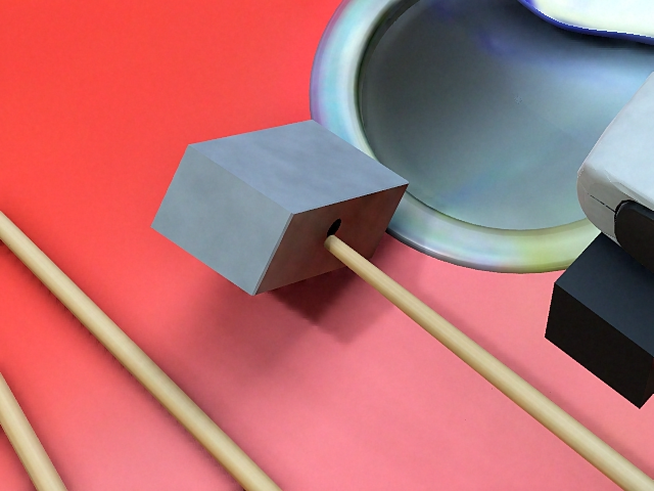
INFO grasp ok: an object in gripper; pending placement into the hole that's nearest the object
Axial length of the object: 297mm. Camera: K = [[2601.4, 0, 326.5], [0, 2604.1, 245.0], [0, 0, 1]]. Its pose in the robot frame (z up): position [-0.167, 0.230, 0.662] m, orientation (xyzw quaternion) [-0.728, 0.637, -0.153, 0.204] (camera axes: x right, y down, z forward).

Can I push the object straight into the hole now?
No. Swing the object's tail end 5 degrees toward the top of the picture and 4 degrees to the near side, pivoting on its leading end. Shift the object 0.0036 m toward the top of the picture and 0.0056 m to the far side. Then push it straight in.
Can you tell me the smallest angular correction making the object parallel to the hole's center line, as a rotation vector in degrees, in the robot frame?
[-4, 3, 3]
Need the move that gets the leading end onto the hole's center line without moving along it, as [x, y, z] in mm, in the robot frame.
[4.8, -2.7, -3.8]
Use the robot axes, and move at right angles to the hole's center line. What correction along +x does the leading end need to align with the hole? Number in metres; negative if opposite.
0.0048
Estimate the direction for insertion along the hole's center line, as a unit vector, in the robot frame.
[0.50, 0.87, 0.00]
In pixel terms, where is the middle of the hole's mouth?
(333,228)
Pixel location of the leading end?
(327,239)
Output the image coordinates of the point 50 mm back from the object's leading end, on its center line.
(468,351)
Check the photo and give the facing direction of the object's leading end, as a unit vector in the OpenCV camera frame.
[-0.76, -0.60, 0.27]
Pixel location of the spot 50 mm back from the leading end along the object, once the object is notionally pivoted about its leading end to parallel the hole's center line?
(474,337)
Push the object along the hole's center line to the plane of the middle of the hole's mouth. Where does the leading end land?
(321,235)
